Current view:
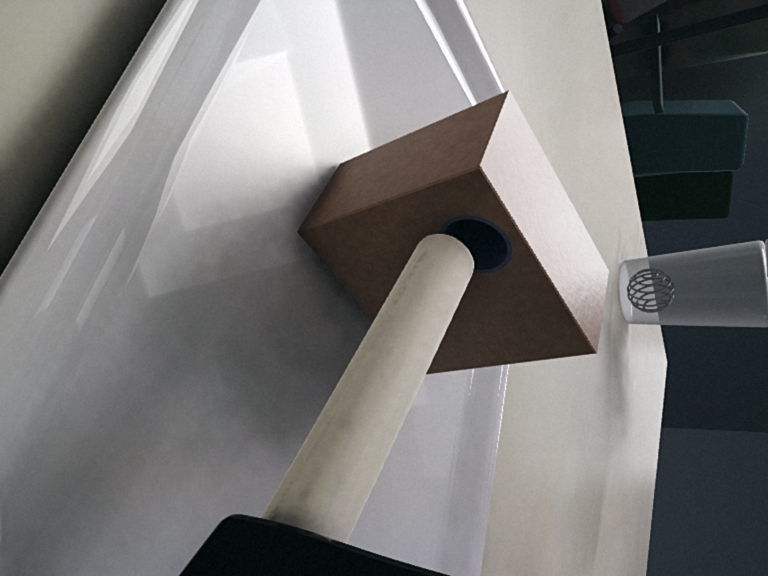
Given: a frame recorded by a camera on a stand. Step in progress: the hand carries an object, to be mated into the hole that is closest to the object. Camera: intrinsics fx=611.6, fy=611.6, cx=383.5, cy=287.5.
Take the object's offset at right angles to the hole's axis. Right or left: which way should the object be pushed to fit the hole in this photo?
It should be pushed to the right.
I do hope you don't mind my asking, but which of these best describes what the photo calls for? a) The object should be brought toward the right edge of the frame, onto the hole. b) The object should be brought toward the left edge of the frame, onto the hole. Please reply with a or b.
a
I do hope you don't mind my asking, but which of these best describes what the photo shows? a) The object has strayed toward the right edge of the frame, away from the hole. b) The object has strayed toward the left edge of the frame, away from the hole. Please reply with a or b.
b
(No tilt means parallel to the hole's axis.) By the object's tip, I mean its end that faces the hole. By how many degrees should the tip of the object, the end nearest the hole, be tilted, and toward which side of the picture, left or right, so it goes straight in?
4° to the left
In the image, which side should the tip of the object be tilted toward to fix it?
Left
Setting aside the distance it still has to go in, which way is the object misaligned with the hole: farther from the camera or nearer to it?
Nearer
